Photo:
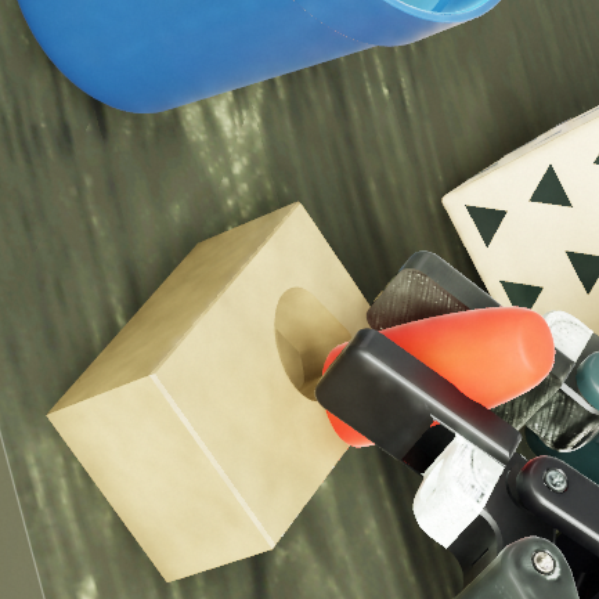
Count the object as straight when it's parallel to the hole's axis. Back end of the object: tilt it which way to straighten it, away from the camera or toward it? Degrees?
Away from the camera, 5°
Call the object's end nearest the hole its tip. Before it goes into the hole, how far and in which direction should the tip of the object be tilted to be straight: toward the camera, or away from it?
5° toward the camera
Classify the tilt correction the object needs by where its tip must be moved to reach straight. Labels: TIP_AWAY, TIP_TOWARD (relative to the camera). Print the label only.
TIP_TOWARD
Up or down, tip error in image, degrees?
Up 2°
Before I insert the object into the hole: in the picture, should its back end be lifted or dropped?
Lifted
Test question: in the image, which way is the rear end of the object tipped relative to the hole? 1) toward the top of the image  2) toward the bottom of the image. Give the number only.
2
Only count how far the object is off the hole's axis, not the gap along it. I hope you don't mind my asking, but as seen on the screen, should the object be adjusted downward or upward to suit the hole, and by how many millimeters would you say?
Upward, 12.6 mm
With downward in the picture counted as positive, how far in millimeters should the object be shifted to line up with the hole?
-12.6 mm
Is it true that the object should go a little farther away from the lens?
No
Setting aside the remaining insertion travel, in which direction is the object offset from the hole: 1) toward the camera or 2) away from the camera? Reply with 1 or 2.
2
